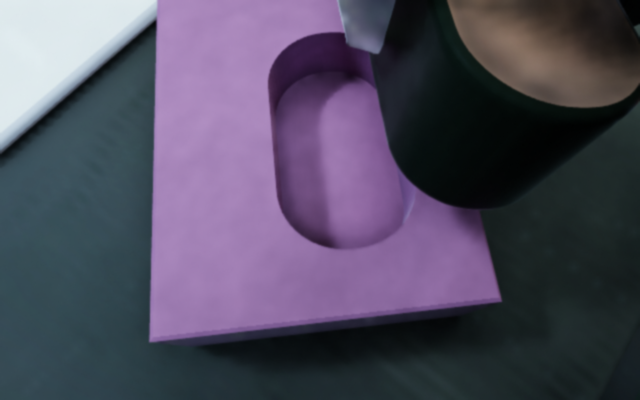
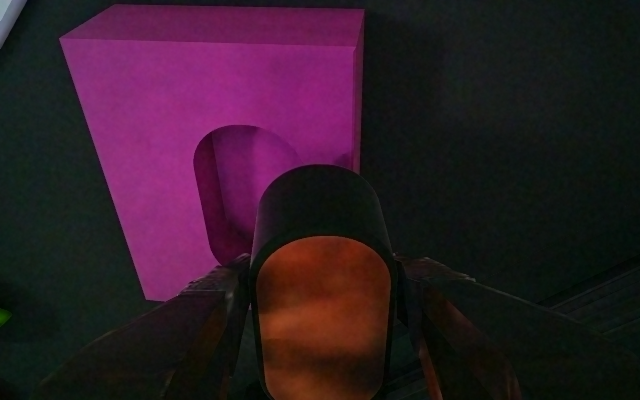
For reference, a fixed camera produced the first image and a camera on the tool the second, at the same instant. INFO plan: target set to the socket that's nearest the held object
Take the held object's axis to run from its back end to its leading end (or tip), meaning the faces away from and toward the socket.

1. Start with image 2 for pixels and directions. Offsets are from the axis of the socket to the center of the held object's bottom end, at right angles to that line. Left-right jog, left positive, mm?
25.3 mm
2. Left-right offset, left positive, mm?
-25.3 mm
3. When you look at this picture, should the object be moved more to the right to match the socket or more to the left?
left
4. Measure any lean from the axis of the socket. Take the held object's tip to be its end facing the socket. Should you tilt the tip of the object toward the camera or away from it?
toward
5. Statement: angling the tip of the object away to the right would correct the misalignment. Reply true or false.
true
